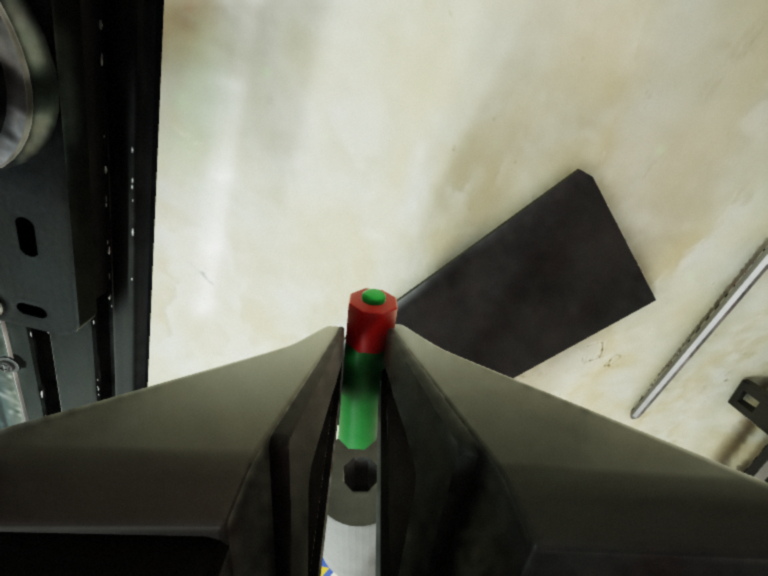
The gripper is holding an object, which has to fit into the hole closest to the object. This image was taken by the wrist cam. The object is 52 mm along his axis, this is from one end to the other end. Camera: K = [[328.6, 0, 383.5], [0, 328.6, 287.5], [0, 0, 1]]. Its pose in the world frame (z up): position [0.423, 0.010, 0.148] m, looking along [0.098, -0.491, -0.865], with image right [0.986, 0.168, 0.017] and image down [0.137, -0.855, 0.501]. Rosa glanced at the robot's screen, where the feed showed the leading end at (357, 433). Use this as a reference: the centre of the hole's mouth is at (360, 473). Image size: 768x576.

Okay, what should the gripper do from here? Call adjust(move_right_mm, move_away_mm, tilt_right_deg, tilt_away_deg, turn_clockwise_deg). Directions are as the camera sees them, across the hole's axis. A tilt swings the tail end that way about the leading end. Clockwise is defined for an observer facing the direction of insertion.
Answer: adjust(1.3, 3.0, -5, -1, 0)
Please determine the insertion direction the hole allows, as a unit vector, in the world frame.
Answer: [0.13, -0.99, 0.00]
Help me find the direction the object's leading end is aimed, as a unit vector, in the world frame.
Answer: [0.05, -1.00, 0.03]
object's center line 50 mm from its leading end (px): (373, 300)
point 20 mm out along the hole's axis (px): (361, 439)
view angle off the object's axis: 38°
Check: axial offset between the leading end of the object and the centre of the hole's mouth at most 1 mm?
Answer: no
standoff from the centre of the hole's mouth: 27.3 mm
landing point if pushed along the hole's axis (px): (357, 481)
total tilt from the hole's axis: 5°
